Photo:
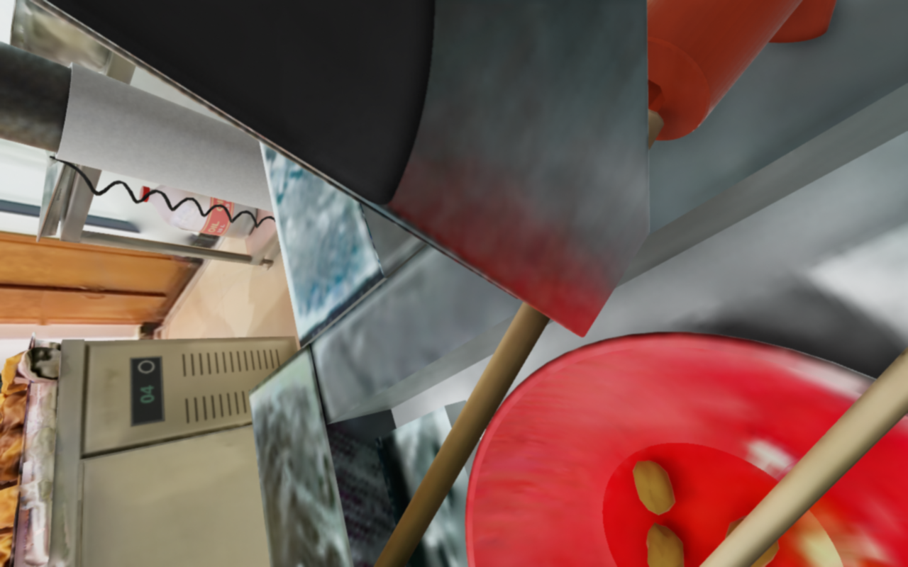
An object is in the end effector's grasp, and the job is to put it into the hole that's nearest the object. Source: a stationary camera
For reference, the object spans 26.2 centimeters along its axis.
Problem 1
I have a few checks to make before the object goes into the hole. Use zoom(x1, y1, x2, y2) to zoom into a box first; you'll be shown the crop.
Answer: zoom(620, 40, 720, 140)
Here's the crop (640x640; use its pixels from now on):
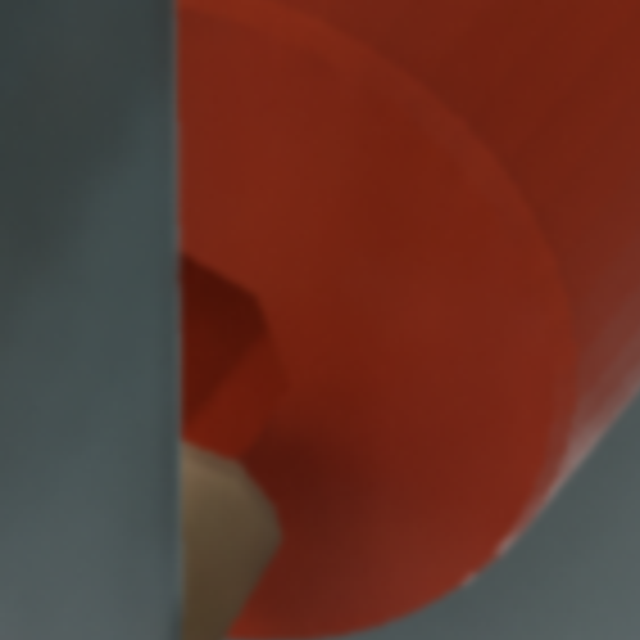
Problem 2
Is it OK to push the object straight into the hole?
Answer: Not yet. Swing the object's tail end 10.6 degrees left and 9.8 degrees to the near side, pivoting on its leading end. Shift the object 2.9 mm left. Then push it straight in.
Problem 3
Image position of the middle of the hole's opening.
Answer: (157, 356)
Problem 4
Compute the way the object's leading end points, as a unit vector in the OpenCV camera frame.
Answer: [0.47, -0.87, -0.12]
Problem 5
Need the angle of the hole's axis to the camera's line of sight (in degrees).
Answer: 51.6
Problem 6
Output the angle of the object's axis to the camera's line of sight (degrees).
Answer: 63.5
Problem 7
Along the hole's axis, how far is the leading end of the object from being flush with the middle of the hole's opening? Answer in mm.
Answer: 2.4 mm
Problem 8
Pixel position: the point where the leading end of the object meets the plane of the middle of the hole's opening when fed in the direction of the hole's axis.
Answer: (237, 416)
